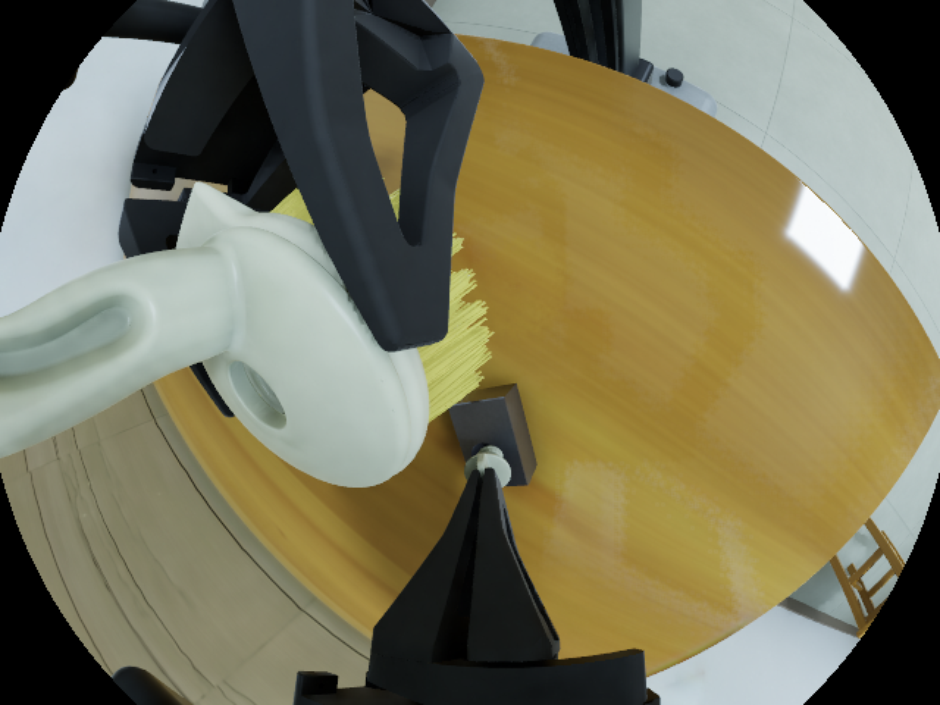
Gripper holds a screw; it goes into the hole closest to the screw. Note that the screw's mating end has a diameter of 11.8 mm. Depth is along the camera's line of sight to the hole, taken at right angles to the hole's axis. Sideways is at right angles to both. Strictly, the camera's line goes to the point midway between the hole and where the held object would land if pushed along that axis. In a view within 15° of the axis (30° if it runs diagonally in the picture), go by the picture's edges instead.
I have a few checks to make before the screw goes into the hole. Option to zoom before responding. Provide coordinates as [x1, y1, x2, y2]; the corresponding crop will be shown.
[410, 390, 560, 540]
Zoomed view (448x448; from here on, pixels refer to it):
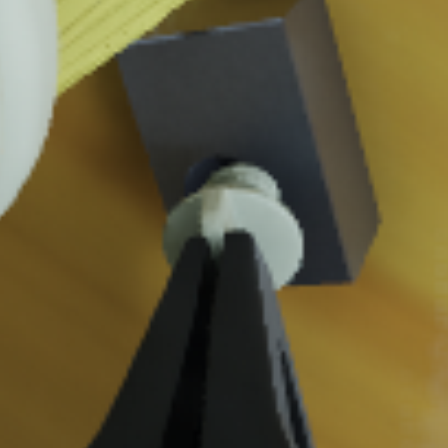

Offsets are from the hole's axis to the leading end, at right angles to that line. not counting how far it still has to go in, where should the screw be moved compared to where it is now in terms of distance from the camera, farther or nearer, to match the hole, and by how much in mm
farther, 3.9 mm

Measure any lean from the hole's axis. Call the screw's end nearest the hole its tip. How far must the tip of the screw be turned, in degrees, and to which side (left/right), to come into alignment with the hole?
13 degrees, right

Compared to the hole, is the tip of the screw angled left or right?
Left.

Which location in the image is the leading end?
(242, 190)

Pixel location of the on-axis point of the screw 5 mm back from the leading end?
(239, 208)

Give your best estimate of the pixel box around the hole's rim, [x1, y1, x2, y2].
[184, 156, 271, 235]

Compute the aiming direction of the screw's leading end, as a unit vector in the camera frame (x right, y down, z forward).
[0.14, -0.26, 0.96]

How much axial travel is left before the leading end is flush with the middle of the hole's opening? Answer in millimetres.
1.6 mm

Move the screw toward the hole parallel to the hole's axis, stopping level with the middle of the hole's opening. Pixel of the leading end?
(246, 186)

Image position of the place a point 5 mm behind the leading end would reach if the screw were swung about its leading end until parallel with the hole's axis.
(231, 206)
